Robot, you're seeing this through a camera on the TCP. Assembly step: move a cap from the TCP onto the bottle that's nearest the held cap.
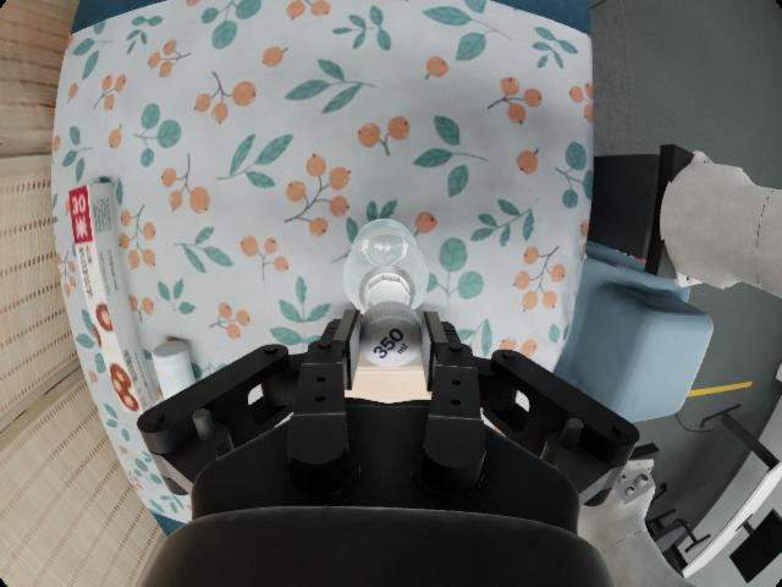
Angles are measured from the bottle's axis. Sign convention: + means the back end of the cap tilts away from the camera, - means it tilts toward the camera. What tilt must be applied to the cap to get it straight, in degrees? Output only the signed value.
-10
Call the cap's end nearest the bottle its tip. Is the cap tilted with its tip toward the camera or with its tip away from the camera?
It's tilted 10° with its tip toward the camera.
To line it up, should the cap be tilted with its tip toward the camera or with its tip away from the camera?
Tilt it 10° with its tip away from the camera.
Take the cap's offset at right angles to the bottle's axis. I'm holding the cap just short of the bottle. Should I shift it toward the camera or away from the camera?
I should shift it toward the camera.
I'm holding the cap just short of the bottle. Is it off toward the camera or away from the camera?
It's off away from the camera.
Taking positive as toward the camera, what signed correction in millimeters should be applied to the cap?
+7 mm
